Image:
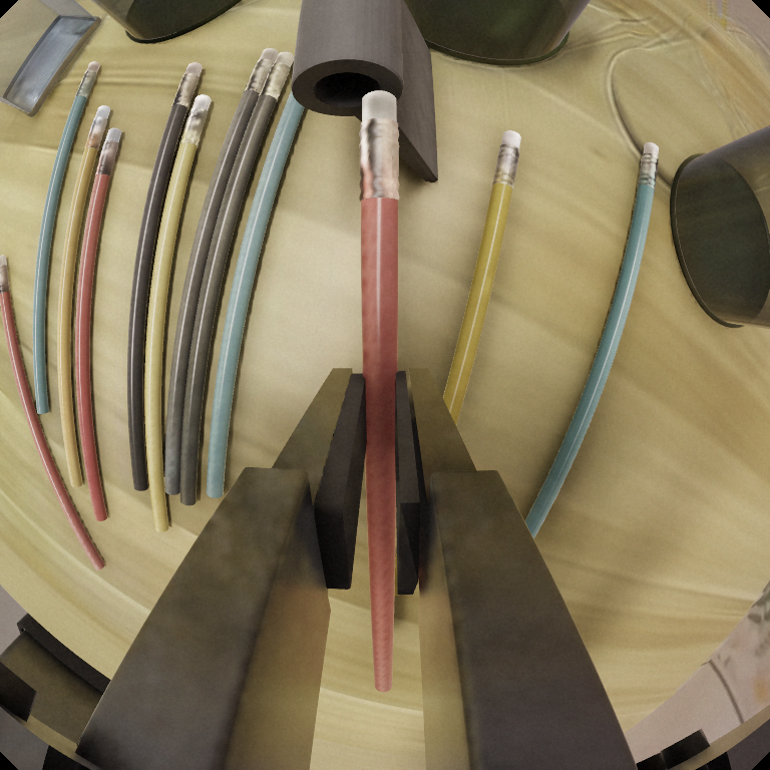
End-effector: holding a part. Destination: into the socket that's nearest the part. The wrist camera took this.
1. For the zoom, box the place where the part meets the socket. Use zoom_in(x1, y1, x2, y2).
zoom_in(240, 30, 470, 260)
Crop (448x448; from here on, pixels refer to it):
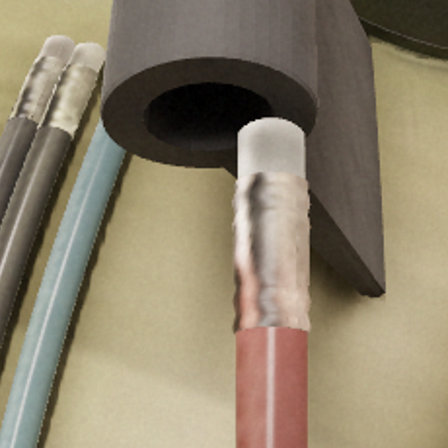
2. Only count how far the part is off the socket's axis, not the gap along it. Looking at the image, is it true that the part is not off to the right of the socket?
No
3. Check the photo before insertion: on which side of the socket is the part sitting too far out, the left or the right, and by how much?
The right, 6 mm
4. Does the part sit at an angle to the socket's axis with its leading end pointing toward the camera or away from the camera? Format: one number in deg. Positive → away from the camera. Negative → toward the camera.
-6
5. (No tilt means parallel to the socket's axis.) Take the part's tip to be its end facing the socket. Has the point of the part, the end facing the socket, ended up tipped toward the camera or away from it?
Toward the camera
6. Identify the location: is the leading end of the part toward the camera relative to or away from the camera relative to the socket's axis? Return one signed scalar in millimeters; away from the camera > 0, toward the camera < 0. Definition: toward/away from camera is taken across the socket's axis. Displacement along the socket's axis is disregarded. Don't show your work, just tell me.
0
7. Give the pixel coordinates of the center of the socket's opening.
(209, 118)
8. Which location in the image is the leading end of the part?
(271, 128)
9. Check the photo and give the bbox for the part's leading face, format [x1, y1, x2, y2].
[238, 114, 304, 141]
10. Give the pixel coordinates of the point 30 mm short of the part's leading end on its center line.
(271, 404)
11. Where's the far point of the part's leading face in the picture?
(269, 142)
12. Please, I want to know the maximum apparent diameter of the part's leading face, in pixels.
66 px
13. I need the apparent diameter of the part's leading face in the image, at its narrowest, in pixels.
27 px
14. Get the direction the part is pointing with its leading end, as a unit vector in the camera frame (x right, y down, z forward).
[0.00, -0.95, -0.30]
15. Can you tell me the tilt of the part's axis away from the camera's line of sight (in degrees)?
63°
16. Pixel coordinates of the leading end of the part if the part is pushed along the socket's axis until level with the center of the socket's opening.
(271, 119)
